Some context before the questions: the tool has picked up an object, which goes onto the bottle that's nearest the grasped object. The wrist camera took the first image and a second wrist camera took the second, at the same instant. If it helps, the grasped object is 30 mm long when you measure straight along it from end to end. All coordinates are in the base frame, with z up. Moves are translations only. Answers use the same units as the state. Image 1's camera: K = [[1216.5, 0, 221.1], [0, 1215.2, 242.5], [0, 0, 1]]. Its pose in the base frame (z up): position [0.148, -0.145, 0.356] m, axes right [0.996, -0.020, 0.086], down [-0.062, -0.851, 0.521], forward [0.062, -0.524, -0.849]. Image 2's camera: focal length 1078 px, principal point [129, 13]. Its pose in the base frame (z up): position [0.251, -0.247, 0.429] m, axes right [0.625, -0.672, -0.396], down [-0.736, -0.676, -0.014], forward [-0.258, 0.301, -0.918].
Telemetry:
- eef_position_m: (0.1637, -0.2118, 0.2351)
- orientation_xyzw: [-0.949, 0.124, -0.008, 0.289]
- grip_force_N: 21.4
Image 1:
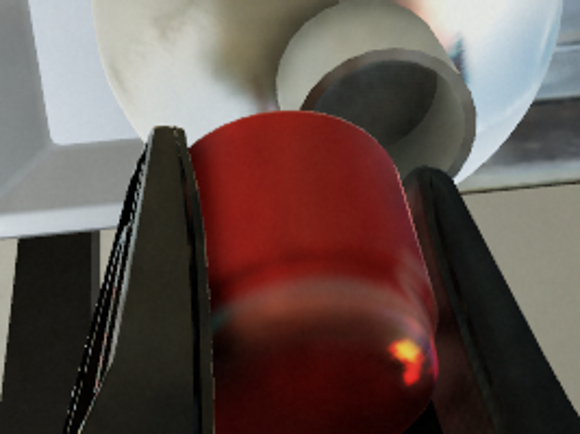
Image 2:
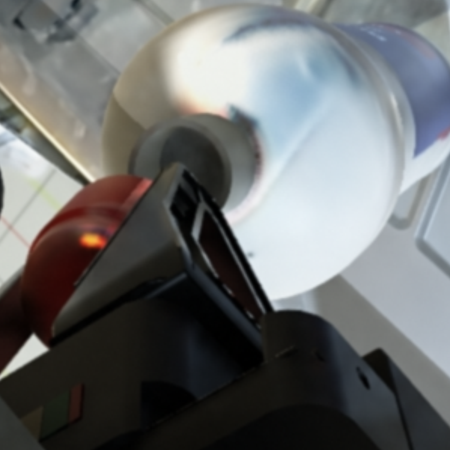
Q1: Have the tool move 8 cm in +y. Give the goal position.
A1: (0.1637, -0.1318, 0.2351)

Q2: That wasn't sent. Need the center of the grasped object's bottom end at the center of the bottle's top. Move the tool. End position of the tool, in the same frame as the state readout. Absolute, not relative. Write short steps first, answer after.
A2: Now at (0.1637, -0.2118, 0.2351)
Move by (0.0141, 0.0034, -0.0083)
x: 0.1637 + 0.0141 = 0.1778
y: -0.2118 + 0.0034 = -0.2084
z: 0.2351 - 0.0083 = 0.2268
=> (0.1778, -0.2084, 0.2268)
